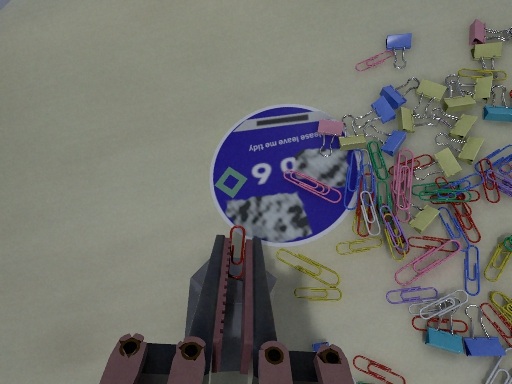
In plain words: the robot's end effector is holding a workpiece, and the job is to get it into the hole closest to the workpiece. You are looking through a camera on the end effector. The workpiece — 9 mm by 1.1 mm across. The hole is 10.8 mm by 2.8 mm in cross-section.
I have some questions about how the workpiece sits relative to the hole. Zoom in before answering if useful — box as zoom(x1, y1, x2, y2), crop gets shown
zoom(190, 220, 290, 320)
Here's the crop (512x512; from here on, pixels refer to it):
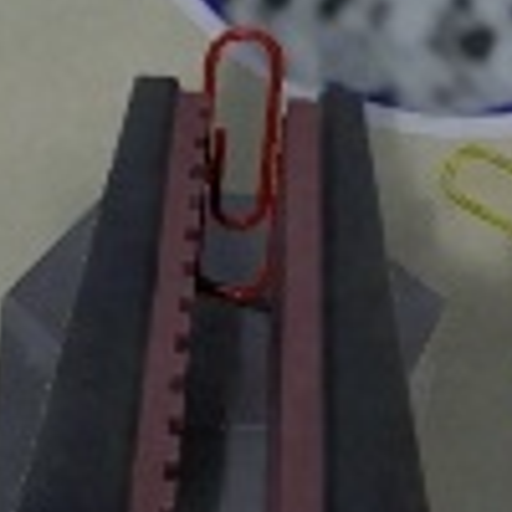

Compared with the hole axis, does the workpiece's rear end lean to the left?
yes

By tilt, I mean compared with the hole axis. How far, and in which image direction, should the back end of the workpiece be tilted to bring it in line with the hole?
3° to the right

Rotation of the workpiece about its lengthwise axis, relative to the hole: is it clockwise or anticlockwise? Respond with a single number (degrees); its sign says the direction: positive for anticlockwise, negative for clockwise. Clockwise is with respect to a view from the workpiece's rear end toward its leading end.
23

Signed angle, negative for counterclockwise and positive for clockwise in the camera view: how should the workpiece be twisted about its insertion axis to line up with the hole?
23°

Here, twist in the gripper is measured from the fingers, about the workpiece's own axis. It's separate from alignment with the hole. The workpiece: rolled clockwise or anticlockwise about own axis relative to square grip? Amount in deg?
2 degrees anticlockwise

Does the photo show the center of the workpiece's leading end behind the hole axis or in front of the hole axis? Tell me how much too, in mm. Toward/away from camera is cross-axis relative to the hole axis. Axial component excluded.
5.9 mm in front

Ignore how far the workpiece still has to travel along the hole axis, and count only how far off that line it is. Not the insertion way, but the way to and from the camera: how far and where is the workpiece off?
5.9 mm too close to the camera

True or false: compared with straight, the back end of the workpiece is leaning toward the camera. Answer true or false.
true
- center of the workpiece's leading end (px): (230, 299)
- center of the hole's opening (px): (232, 295)
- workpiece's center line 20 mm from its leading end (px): (244, 144)
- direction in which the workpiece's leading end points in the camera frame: [-0.10, 0.88, 0.46]
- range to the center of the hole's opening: 18.3 cm
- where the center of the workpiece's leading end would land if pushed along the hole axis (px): (225, 328)
